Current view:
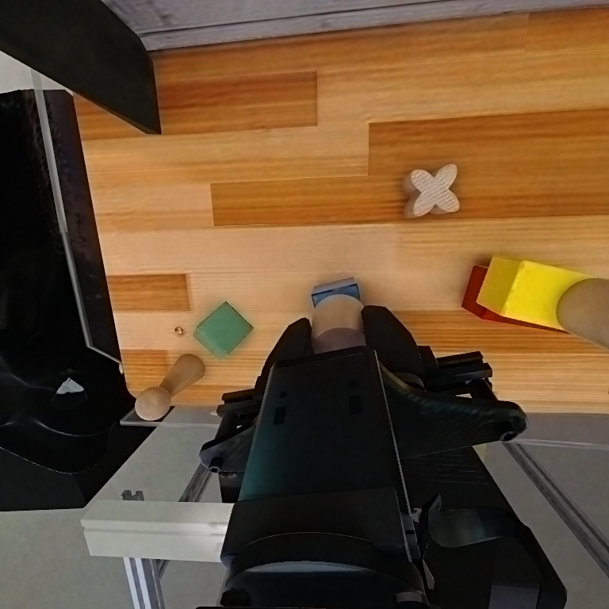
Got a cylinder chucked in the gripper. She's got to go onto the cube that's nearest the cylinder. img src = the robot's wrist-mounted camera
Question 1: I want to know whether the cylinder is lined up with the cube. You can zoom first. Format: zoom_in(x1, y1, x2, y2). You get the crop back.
zoom_in(270, 260, 380, 370)
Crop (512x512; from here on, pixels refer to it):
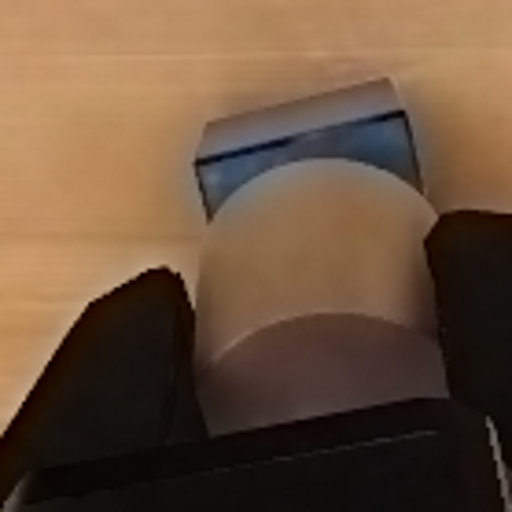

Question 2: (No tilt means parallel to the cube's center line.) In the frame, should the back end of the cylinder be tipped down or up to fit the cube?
up

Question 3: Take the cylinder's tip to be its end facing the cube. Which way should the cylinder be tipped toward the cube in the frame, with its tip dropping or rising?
dropping

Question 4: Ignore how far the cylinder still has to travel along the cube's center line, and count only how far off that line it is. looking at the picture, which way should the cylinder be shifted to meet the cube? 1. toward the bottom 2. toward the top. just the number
1

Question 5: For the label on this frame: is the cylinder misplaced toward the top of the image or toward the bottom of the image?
Top

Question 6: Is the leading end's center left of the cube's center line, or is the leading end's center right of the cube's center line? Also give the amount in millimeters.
Left, 0.5 mm
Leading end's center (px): [323, 266]
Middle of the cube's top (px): [323, 243]
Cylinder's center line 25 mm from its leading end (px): [332, 399]
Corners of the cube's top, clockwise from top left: [188, 160], [407, 106], [457, 325], [245, 371]
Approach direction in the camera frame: [0.10, -0.24, 0.97]
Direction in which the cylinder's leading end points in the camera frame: [0.07, -0.49, 0.87]
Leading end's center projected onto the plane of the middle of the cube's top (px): [320, 217]
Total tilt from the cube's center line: 16°
